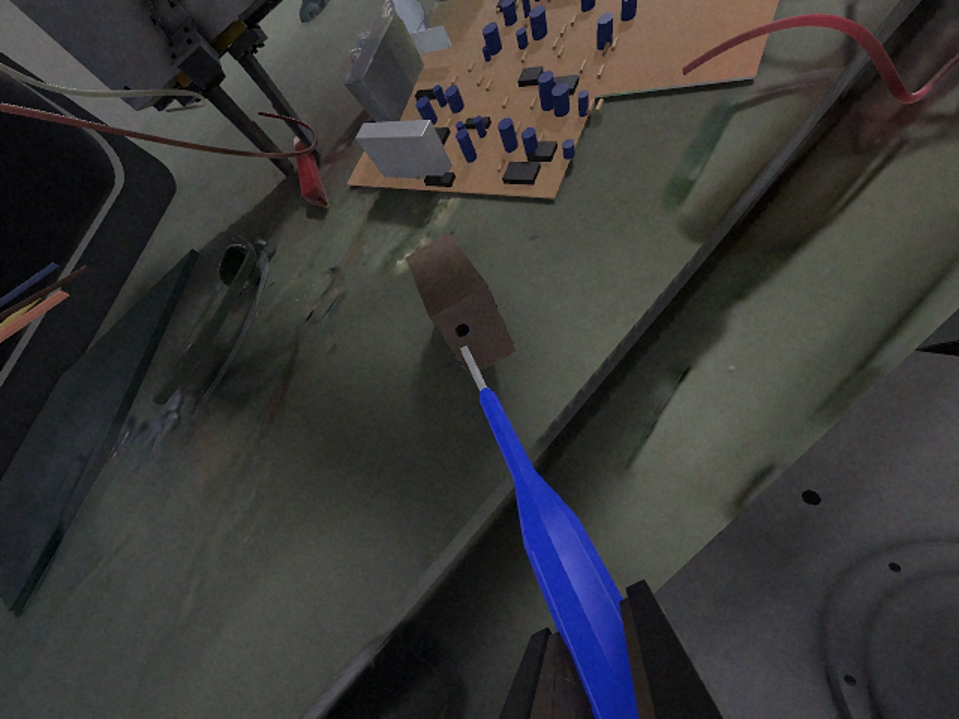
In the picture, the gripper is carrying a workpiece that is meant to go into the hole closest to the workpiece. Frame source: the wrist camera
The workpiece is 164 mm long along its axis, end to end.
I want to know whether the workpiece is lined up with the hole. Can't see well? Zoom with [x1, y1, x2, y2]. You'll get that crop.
[390, 290, 540, 440]
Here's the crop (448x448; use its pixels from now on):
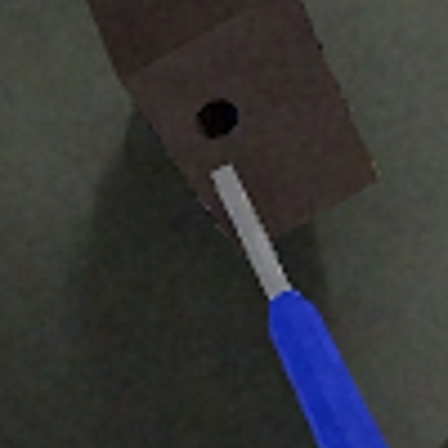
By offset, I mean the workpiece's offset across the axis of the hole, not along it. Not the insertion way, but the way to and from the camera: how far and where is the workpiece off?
2.6 mm too far from the camera
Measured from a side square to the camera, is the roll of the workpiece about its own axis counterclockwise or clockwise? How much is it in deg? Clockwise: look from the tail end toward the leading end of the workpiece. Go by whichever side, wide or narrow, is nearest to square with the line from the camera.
Can't tell exactly from this view: somewhere between 17° clockwise and 14° counterclockwise. A closer look or another angle would help.
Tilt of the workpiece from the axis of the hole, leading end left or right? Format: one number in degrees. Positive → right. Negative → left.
0
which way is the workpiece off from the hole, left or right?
left
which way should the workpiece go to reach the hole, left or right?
right
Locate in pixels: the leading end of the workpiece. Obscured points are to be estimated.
(220, 168)
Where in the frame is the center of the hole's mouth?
(216, 119)
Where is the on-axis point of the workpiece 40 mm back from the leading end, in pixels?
(324, 388)
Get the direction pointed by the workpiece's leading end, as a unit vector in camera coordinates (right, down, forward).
[-0.32, -0.62, 0.72]
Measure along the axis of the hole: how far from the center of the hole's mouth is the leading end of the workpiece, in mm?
6.8 mm
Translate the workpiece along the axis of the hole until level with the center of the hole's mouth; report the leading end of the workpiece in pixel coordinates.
(207, 140)
